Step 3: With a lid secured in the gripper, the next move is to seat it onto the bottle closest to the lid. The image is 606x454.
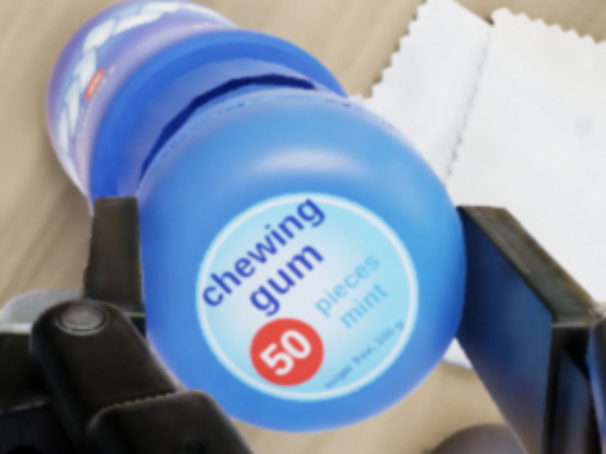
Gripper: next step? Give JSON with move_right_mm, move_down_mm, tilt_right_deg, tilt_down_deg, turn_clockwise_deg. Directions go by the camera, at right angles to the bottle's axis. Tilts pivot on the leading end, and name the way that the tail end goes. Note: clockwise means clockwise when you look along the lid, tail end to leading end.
{"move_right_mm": -1.3, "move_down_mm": -4.7, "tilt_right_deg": 12, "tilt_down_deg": -5, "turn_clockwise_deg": 0}
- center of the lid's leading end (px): [286, 241]
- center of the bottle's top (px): [266, 203]
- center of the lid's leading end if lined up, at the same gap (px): [279, 214]
